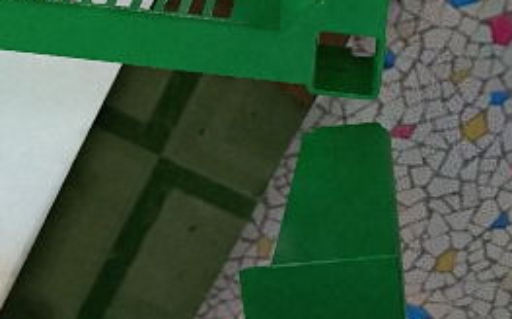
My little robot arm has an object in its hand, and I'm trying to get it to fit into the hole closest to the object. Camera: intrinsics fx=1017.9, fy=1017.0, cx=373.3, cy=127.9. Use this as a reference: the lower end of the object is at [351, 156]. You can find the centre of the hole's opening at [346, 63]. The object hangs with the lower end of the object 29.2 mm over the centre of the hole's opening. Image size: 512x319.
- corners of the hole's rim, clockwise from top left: [317, 30], [381, 38], [373, 96], [311, 89]
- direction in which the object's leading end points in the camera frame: [-0.01, -0.24, 0.97]
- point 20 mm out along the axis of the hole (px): [343, 96]
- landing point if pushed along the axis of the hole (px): [354, 103]
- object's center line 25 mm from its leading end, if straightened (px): [348, 212]
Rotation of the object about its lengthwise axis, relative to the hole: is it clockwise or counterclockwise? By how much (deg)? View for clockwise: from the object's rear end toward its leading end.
12° counterclockwise
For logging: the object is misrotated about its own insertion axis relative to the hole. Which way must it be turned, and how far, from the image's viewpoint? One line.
clockwise 12 degrees
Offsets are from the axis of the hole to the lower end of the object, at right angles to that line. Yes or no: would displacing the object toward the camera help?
Yes
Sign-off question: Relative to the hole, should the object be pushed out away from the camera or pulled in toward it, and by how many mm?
In toward the camera, 10.9 mm
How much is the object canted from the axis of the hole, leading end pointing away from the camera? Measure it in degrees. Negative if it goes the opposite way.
13
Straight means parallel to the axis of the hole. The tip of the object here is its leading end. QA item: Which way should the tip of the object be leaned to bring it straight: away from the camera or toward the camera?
The tip should be leaned 13° toward the camera.
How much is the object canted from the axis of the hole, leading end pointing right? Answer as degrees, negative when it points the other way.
0
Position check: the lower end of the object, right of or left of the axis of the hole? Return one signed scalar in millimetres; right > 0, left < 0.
3.0
